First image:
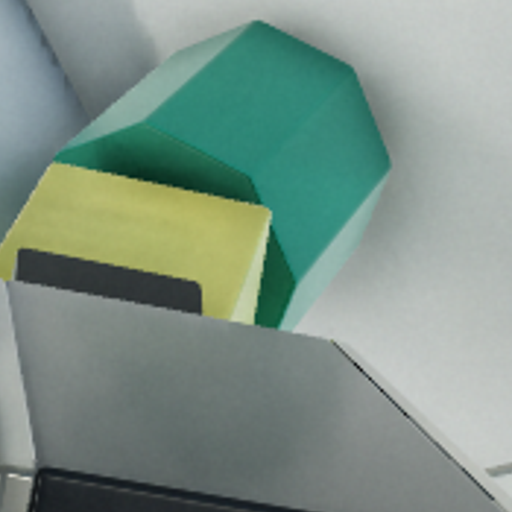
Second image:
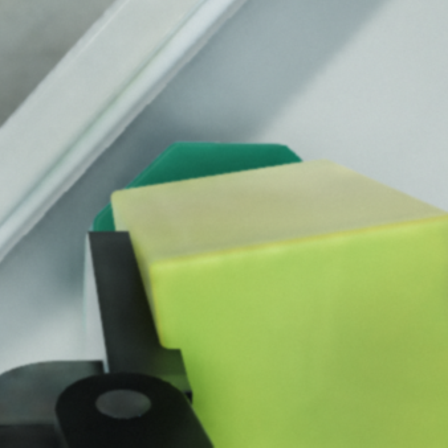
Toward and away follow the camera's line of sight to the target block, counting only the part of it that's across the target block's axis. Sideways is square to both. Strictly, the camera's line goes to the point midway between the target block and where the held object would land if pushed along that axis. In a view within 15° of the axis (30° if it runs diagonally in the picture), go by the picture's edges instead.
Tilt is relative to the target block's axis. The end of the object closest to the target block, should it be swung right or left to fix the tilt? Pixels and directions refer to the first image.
It should be swung right.
